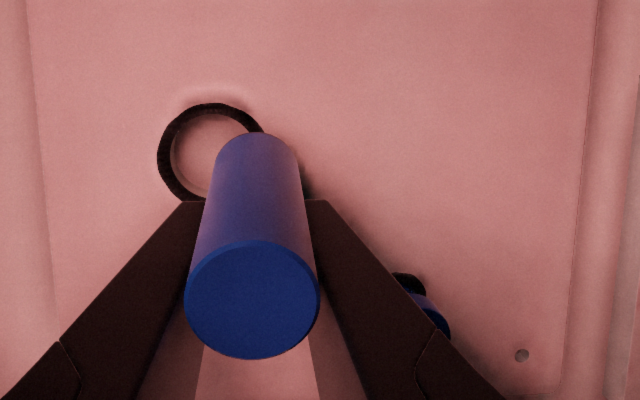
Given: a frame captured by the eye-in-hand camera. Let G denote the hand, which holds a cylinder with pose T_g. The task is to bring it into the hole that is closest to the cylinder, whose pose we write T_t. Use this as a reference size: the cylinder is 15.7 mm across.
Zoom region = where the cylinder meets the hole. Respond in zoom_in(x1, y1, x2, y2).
zoom_in(130, 70, 430, 370)
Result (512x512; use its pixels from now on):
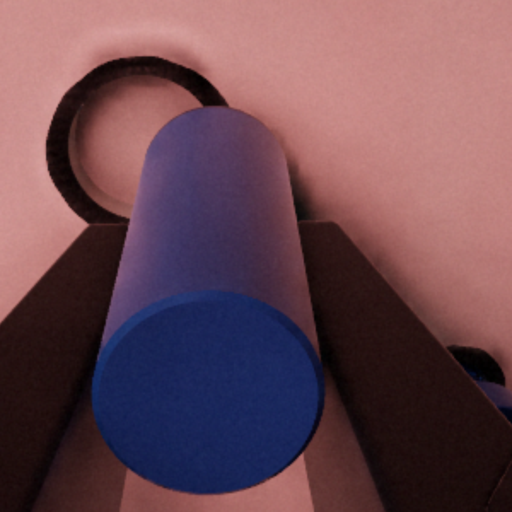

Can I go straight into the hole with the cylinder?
Not yet. Tilt the cylinder's rear end 7° toward the top of the picture, pivoting on its leading end. Shift the cylinder 8.2 mm left and 1.6 mm toward the top of the picture. Then slide it straight in.

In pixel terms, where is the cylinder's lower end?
x=215, y=174

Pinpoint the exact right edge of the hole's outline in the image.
x=218, y=148

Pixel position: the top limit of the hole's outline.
x=140, y=74

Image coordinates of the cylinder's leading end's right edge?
x=287, y=173

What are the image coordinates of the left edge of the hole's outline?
x=67, y=150

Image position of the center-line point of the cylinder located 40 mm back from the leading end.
x=211, y=338

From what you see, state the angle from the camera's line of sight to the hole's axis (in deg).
10°

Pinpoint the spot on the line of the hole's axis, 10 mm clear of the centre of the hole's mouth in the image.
x=138, y=165

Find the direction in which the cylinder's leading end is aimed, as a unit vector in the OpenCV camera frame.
[-0.08, -0.35, 0.93]

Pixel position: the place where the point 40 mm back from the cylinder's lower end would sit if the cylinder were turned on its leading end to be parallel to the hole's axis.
x=223, y=277

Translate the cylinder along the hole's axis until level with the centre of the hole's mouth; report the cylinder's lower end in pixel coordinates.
x=214, y=161

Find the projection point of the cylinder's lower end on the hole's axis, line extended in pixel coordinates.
x=139, y=161

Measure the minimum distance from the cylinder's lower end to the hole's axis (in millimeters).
8.3 mm
